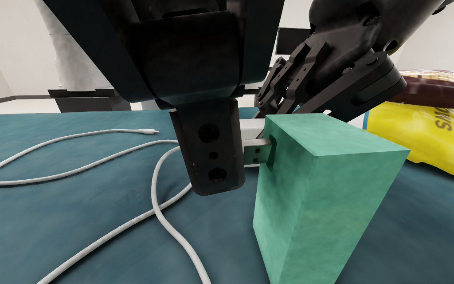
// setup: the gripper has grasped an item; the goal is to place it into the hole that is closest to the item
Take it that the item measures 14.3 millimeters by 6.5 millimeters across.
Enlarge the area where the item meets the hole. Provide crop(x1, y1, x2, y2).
crop(210, 110, 310, 210)
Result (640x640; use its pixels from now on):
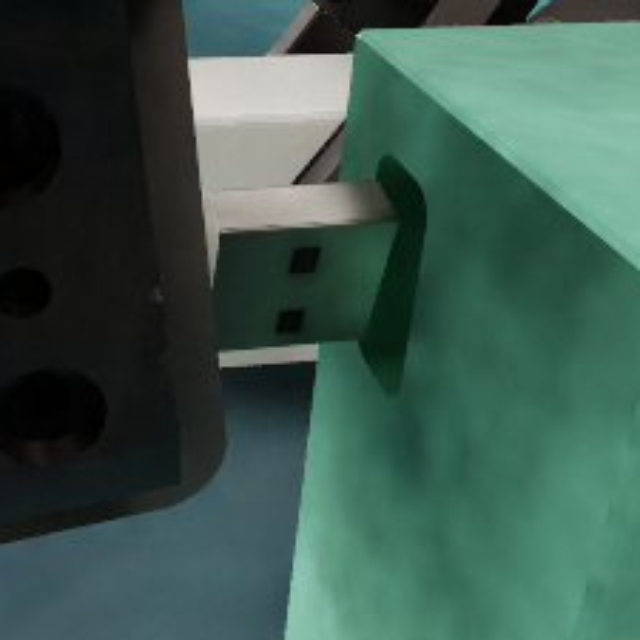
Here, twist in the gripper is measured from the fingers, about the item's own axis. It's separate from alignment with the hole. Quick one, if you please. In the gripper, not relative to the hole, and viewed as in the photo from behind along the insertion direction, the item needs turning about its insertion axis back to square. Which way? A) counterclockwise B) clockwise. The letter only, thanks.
A
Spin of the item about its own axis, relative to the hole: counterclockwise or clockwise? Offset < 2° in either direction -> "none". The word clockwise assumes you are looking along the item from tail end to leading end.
Clockwise
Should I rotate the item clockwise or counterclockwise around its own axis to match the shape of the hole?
Counterclockwise
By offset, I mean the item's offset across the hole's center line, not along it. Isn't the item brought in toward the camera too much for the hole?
No
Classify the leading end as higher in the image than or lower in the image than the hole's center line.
Higher
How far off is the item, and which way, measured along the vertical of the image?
1 mm toward the top
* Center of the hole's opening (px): [388, 276]
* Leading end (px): [368, 262]
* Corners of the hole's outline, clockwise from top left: [380, 142], [431, 195], [396, 411], [353, 343]
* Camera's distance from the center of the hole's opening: 7.4 cm
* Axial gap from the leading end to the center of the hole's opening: 0 mm
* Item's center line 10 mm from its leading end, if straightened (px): [230, 270]
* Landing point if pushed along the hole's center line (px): [372, 261]
